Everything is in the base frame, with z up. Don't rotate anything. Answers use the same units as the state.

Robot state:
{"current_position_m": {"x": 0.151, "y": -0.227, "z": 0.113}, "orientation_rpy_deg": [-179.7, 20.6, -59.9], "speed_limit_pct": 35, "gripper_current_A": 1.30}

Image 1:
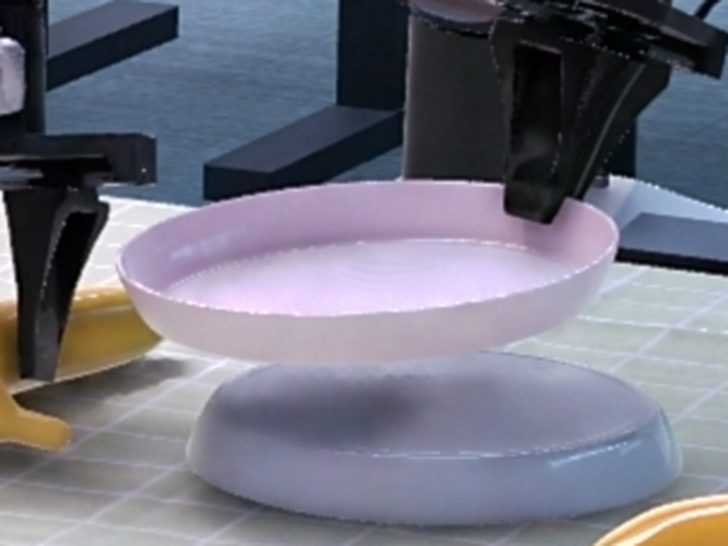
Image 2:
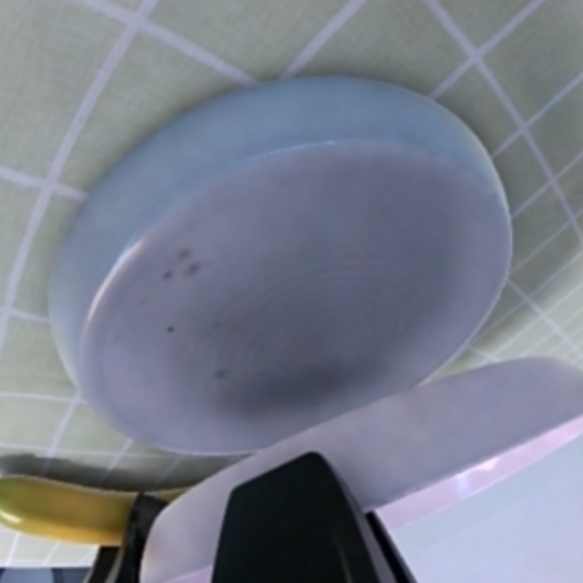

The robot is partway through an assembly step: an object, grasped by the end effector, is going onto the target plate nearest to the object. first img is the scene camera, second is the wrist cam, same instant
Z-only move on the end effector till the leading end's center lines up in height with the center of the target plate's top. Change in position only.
{"x": 0.000, "y": 0.000, "z": -0.040}

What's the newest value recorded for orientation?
[-179.7, 20.6, -59.9]
